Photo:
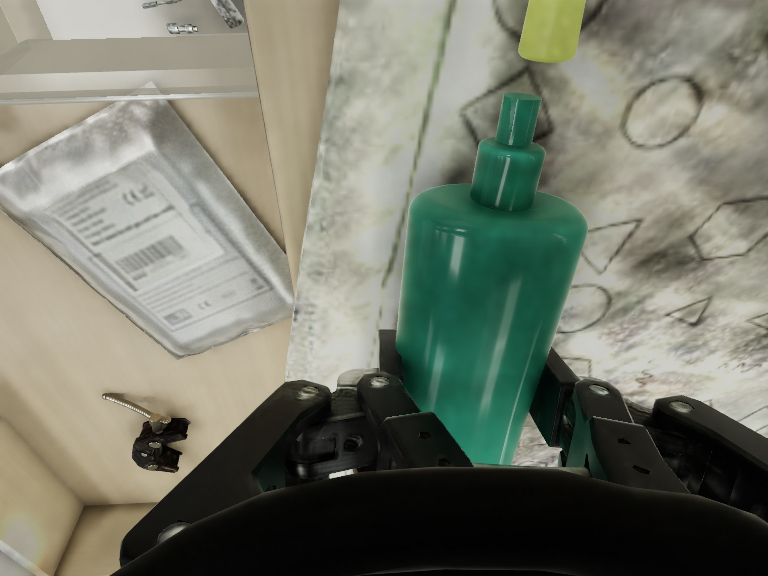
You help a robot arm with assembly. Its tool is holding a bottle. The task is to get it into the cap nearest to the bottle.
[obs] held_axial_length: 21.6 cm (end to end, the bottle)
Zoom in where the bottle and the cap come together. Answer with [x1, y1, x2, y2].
[430, 40, 610, 220]
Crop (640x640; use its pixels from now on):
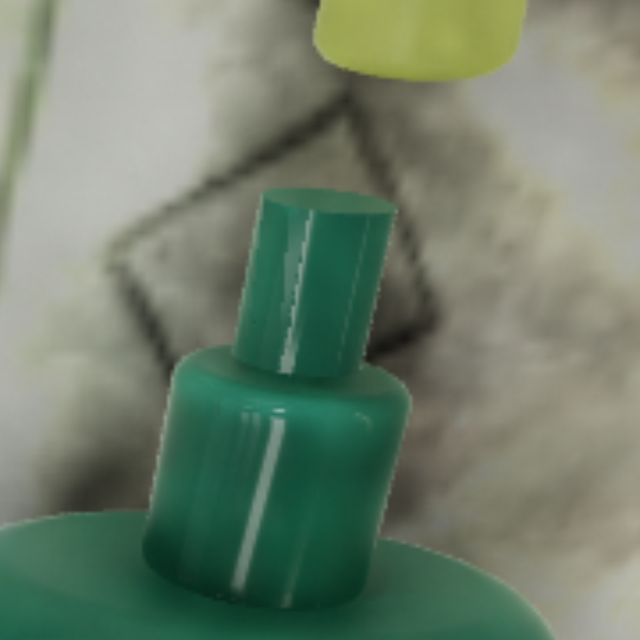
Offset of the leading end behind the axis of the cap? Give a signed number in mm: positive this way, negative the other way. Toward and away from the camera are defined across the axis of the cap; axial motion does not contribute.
+0.1
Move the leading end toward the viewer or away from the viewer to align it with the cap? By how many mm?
toward, 0.1 mm
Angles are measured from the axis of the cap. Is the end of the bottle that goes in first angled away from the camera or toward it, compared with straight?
away
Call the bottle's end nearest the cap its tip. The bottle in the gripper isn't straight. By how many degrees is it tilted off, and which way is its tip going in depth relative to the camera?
9°, tip away from the camera
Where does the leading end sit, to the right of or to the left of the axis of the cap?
left
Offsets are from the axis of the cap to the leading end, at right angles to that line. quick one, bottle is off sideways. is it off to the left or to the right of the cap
to the left
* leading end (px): (328, 200)
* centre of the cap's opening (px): (411, 56)
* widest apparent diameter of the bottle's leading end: 136 px
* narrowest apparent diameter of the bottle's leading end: 23 px
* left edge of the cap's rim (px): (328, 50)
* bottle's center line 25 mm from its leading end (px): (253, 566)
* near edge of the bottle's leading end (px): (325, 212)
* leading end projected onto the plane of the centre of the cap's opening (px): (356, 52)
